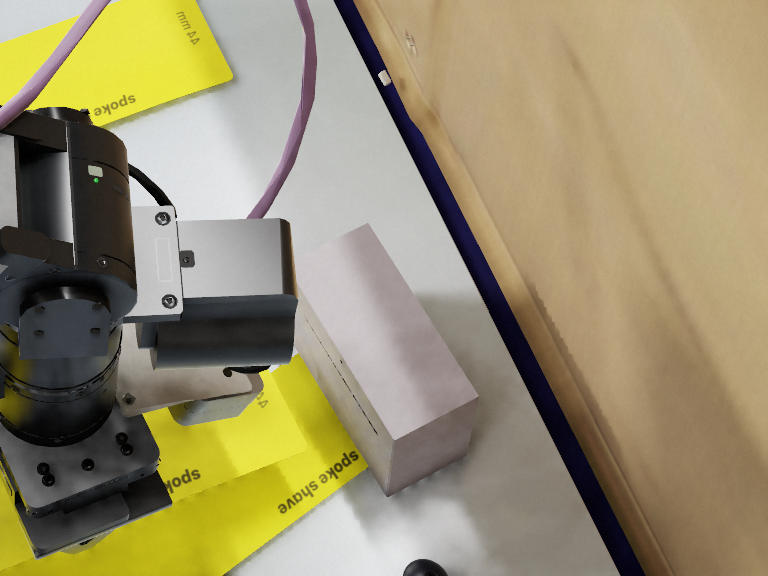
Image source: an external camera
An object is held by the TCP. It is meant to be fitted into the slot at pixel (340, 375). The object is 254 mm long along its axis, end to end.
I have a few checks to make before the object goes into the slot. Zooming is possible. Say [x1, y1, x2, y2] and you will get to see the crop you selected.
[120, 240, 430, 550]
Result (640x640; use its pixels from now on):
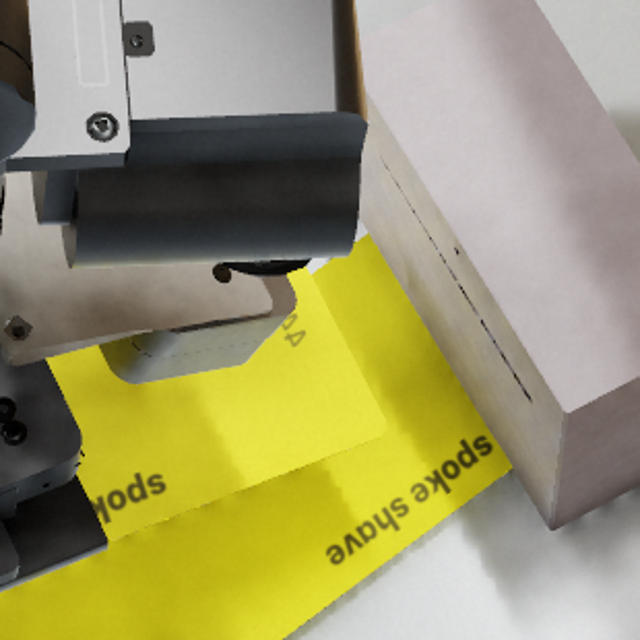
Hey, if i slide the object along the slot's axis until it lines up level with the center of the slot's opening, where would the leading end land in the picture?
[428, 254]
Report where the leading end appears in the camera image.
[326, 306]
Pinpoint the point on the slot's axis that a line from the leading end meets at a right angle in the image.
[352, 331]
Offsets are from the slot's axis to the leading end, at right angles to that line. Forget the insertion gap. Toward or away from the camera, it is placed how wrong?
Too far away from the camera
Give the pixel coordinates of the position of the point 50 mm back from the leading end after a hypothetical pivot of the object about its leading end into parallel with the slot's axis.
[148, 396]
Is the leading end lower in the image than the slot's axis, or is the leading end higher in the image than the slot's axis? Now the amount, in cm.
Higher, 0.85 cm
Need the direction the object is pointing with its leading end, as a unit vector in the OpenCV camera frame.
[0.88, -0.33, 0.34]
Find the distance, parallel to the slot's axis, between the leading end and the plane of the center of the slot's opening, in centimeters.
2.90 cm
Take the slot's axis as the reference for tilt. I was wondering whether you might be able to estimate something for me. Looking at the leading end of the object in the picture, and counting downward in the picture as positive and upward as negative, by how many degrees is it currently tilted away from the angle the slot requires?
+6°
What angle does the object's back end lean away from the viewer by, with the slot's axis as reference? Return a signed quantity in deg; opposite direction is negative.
-5
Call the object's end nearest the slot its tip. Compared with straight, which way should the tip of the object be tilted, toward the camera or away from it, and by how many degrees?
Toward the camera, 5°
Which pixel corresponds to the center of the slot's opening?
[455, 278]
